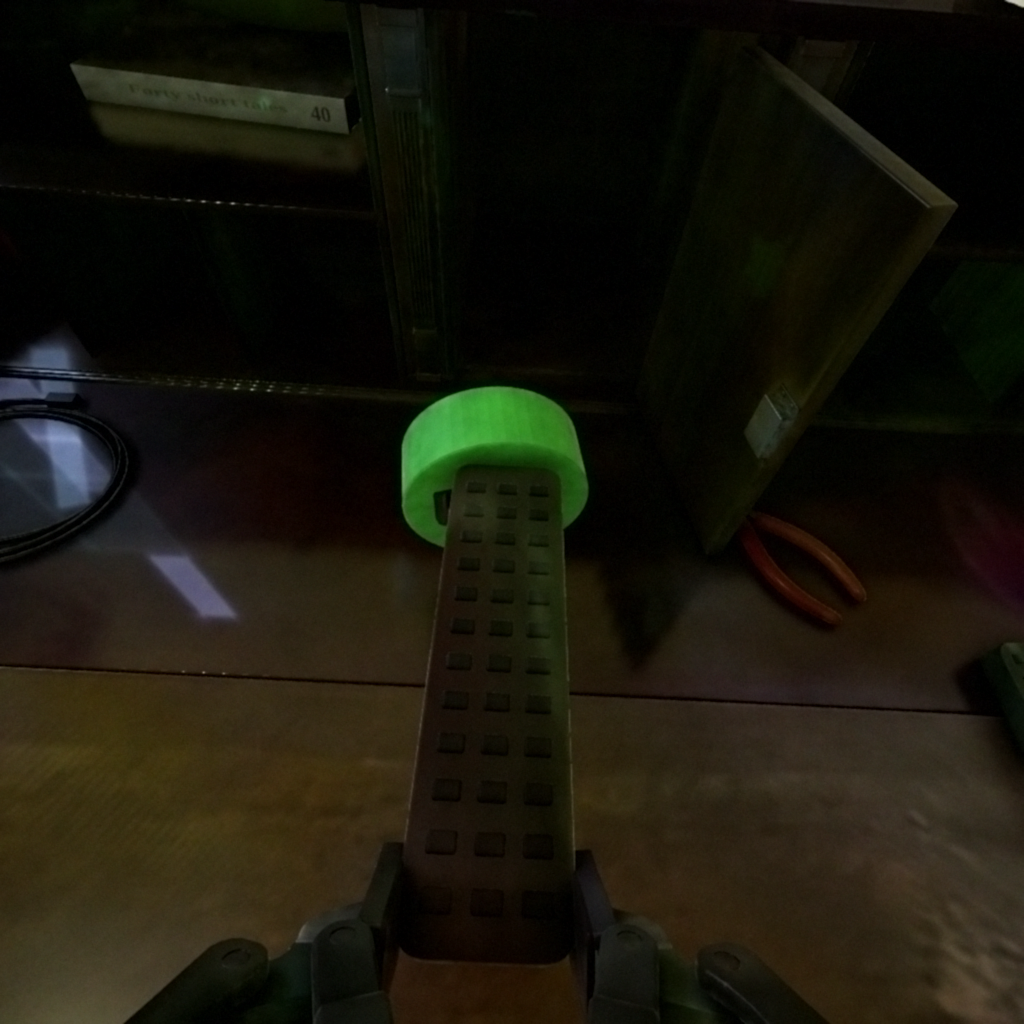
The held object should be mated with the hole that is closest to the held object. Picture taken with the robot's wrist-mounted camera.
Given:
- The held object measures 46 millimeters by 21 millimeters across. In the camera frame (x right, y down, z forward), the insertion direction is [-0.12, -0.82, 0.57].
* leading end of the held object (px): [507, 479]
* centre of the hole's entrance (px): [496, 505]
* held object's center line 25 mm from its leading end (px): [505, 522]
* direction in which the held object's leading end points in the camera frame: [0.03, -0.76, 0.65]
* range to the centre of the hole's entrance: 27.8 cm
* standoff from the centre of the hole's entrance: 4.7 mm
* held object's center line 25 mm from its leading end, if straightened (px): [514, 525]
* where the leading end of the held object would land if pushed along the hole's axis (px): [506, 471]

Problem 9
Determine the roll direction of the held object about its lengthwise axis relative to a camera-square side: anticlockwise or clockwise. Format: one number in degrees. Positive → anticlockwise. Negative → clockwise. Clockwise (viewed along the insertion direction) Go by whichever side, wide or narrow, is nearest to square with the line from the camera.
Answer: -0.9

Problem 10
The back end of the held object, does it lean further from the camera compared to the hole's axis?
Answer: no

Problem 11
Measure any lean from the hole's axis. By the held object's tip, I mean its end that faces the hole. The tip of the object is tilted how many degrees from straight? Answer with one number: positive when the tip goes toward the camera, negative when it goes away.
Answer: -6.6°

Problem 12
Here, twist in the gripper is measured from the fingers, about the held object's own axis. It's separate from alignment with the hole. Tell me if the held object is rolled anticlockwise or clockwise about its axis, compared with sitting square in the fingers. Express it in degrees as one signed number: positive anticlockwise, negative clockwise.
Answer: 0.2

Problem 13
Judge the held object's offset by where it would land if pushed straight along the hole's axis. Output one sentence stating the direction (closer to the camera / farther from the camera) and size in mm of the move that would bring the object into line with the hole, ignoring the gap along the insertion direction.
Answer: Move it 25.6 mm farther from the camera.

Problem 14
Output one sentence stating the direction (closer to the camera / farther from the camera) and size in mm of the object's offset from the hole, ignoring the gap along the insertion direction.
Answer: The object is 25.6 mm closer to the camera.
